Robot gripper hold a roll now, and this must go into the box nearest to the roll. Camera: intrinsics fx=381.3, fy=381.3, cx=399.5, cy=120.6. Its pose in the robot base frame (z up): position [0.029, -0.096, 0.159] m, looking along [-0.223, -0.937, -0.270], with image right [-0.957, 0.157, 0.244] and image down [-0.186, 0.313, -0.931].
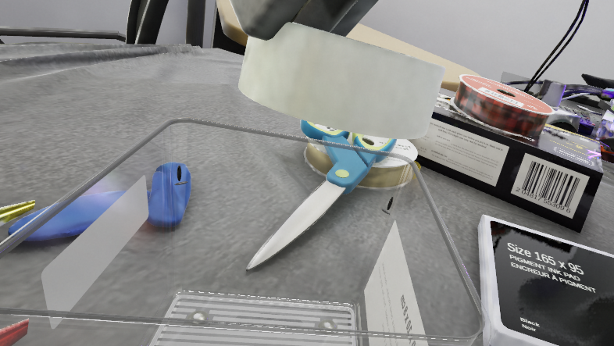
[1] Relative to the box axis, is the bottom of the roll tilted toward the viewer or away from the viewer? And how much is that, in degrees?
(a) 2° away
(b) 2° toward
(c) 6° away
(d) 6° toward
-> d
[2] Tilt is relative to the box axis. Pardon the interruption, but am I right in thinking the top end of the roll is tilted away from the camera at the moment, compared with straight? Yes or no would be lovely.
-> Yes
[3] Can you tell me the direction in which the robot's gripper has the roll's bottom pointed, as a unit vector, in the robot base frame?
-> [0.05, 0.10, -0.99]
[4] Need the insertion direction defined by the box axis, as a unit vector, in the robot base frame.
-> [0.00, 0.00, -1.00]
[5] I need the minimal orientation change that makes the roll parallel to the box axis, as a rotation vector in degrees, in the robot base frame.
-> [-6, 3, 0]
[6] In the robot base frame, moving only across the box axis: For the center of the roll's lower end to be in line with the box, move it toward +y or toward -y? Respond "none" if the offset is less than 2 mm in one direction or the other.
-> none
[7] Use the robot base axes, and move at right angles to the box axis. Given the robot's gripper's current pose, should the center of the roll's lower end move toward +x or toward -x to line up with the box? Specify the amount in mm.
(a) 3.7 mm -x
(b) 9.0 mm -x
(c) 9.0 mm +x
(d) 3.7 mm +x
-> c
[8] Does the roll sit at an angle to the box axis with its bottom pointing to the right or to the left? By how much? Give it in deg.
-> 3° left
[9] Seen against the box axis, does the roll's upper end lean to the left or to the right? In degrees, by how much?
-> 3° right
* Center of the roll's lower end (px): (336, 108)
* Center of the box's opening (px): (287, 193)
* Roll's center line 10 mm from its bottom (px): (345, 73)
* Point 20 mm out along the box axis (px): (298, 132)
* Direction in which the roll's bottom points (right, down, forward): [-0.27, 0.95, 0.17]
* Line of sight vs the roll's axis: 80°
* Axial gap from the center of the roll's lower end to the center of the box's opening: 29.0 mm
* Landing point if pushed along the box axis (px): (317, 197)
